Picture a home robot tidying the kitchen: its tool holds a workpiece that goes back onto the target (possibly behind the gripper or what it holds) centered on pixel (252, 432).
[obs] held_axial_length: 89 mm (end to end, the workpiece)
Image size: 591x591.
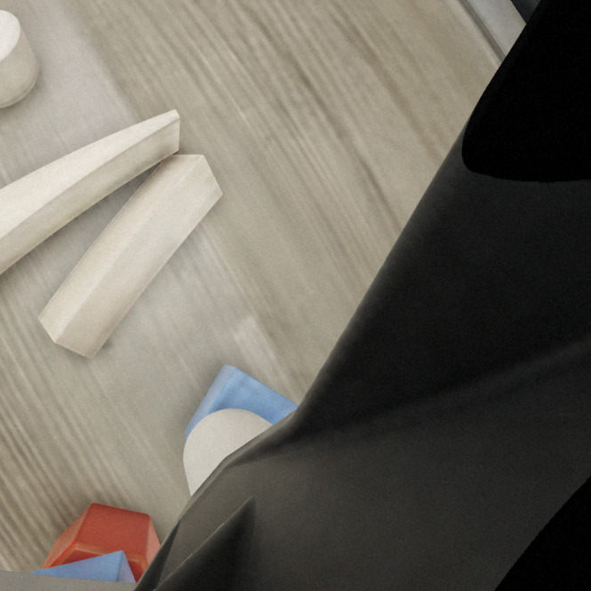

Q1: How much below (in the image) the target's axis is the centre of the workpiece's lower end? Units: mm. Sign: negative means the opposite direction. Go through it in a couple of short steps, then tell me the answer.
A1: Leading end at (232, 456), target at (252, 432)
Gap along the axis ≈ 2.1 mm
Pushed straight on, it lands at (231, 455)
Its miss has a component of 22.0 px down in the image
Scale that way ≈ 3.25 px/mm
Offset = 22.0 / 3.25 = 6.8 mm
=> +6.8

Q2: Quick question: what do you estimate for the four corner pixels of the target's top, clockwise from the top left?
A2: (235, 366), (316, 415), (267, 495), (185, 449)

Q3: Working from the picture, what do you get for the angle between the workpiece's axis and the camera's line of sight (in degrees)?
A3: 15 deg

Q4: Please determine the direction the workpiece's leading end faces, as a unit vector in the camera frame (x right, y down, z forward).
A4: [-0.17, -0.10, 0.98]
